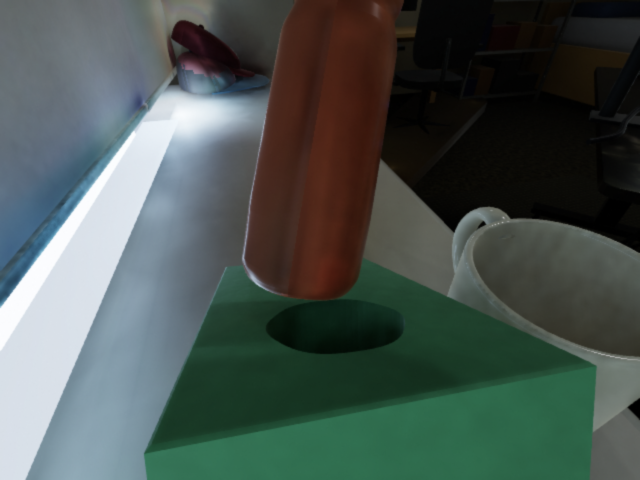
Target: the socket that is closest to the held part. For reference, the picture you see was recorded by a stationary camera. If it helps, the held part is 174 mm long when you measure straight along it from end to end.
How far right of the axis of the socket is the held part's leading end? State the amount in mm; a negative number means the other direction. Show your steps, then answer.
Leading end at (299, 280), socket at (335, 320)
Gap along the axis ≈ 10.7 mm
Pushed straight in, it lands at (301, 316)
Its miss has a component of 33.9 px left
Scale that way ≈ 3.52 px/mm
Offset = 33.9 / 3.52 = 9.6 mm
Final answer: -9.6

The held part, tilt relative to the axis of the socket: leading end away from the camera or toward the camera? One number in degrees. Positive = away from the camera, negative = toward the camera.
5

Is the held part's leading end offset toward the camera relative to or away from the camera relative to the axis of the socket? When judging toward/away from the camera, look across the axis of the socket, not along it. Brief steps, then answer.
Leading end at (299, 280), socket at (335, 320)
Gap along the axis ≈ 10.7 mm
Pushed straight in, it lands at (301, 316)
Its miss has a component of 5.8 px away from the camera
Scale that way ≈ 1.3 px/mm
Offset = 5.8 / 1.3 = 4.5 mm
Final answer: Away

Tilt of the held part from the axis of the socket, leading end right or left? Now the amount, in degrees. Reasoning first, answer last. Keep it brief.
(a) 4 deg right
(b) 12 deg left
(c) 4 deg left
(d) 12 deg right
Leading end at (299, 280)
50 mm back along its center line: (330, 96)
If it were straight, that would be at (289, 98)
The difference has a component of 40.9 px right
At about 3.82 px/mm, that's 40.9 / 3.82 = 10.7 mm
Its rear end leans asin(10.7 / 50) = 12° that way, so its leading end points left
Final answer: b

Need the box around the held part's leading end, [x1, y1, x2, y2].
[244, 263, 351, 303]

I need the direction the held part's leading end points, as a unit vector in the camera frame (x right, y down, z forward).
[-0.17, 0.97, 0.19]
